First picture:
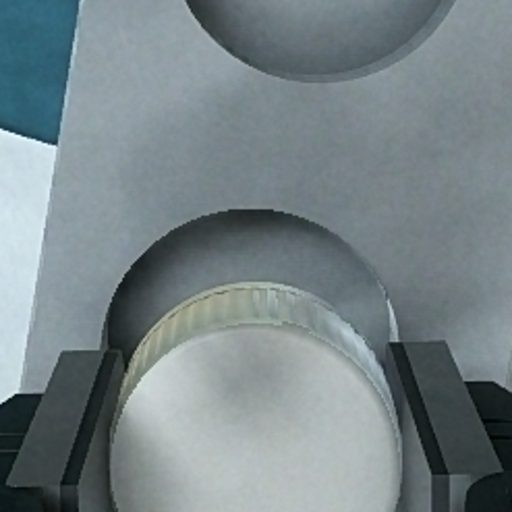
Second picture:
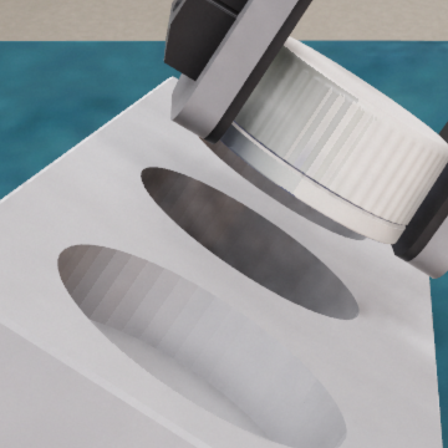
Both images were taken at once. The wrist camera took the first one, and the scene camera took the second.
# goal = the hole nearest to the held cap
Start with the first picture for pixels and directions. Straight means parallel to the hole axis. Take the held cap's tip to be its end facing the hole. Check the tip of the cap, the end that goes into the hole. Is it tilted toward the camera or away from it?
Away from it
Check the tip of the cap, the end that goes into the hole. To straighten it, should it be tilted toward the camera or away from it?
Toward the camera
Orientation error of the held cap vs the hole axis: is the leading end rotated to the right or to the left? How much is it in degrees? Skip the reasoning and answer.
0°
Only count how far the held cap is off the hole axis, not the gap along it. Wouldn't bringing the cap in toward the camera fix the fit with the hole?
Yes
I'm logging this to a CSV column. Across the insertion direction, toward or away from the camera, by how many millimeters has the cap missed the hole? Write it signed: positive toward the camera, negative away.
-3
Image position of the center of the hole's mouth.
(250, 356)
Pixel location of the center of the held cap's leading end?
(254, 417)
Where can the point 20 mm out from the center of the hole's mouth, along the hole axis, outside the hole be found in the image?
(251, 414)
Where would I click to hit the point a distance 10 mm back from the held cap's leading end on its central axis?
(255, 446)
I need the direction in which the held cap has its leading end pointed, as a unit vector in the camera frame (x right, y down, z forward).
[-0.01, -0.02, 1.00]
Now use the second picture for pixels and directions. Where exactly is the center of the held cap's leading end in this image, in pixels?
(302, 182)
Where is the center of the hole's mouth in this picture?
(252, 241)
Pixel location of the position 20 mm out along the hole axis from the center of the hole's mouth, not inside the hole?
(327, 132)
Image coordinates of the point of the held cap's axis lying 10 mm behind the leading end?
(339, 125)
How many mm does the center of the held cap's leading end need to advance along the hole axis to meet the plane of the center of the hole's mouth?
12 mm
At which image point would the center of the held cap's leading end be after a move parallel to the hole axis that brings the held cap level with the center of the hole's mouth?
(255, 250)
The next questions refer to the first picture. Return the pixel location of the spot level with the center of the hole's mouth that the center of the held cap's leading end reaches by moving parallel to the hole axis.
(253, 381)
